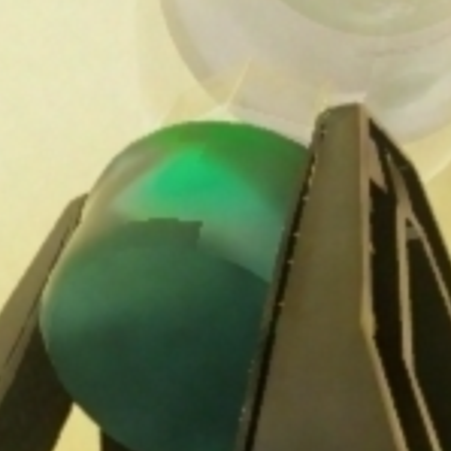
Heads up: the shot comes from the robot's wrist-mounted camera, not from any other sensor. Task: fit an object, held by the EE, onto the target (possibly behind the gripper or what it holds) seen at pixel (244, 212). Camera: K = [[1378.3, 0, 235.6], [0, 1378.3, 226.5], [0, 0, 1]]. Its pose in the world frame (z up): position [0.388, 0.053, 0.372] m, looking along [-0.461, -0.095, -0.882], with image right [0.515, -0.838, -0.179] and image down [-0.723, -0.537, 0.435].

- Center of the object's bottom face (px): [230, 252]
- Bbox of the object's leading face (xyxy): [86, 120, 382, 370]
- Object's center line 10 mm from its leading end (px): [208, 310]
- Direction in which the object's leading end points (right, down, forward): [0.22, -0.55, 0.80]
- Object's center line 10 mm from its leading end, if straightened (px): [212, 298]
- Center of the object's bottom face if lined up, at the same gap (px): [235, 233]

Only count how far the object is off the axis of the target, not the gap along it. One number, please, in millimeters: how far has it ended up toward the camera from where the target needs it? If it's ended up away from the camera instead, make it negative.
-2 mm

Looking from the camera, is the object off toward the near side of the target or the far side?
Far side

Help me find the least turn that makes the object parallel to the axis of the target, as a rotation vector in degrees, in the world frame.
[-2, 8, 0]

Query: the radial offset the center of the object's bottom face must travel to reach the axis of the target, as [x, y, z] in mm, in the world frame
[2.3, 0.8, 0.0]

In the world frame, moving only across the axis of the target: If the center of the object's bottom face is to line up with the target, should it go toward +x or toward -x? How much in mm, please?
2 mm +x

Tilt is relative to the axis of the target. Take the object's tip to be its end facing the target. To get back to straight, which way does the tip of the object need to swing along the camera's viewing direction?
Away from the camera

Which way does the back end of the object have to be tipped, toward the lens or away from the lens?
Toward the lens
